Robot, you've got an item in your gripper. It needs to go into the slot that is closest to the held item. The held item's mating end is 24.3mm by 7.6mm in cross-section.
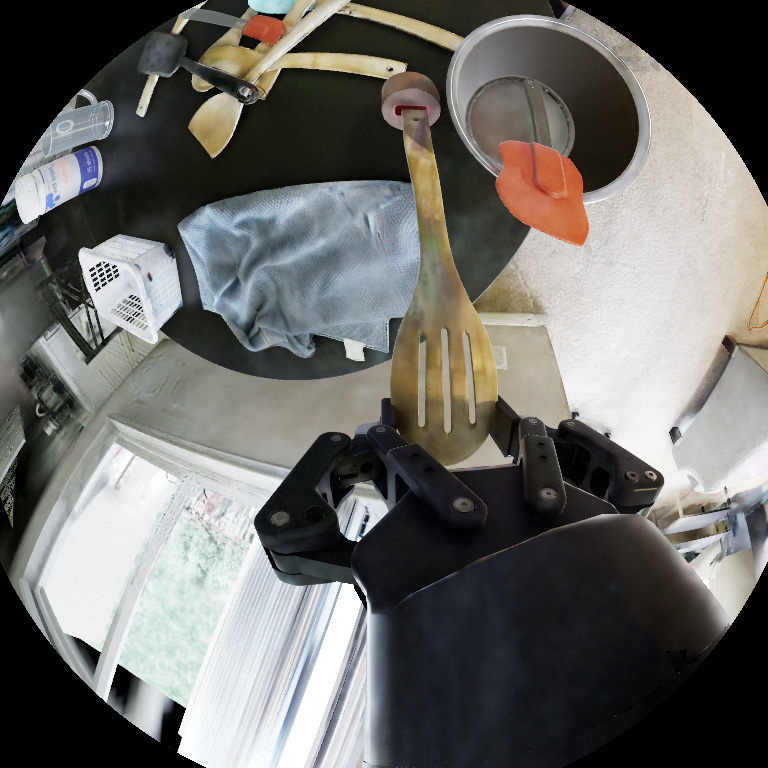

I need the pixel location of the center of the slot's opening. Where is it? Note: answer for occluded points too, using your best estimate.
(411, 110)
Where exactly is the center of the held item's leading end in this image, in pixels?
(414, 111)
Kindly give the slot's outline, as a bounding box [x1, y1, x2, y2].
[394, 105, 427, 116]
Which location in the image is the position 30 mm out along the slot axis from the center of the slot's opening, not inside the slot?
(413, 127)
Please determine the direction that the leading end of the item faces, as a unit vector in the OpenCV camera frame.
[-0.02, -0.99, 0.11]
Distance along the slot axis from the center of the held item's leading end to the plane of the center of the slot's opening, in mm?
2 mm
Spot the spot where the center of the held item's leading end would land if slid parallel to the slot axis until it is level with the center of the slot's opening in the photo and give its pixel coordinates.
(414, 110)
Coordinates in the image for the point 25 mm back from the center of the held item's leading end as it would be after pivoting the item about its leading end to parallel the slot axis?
(416, 125)
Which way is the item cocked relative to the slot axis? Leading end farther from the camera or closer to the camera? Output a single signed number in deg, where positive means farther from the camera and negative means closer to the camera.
3
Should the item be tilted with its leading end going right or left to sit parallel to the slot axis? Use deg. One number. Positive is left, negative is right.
-1
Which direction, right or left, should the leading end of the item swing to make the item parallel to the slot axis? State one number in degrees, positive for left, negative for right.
-1
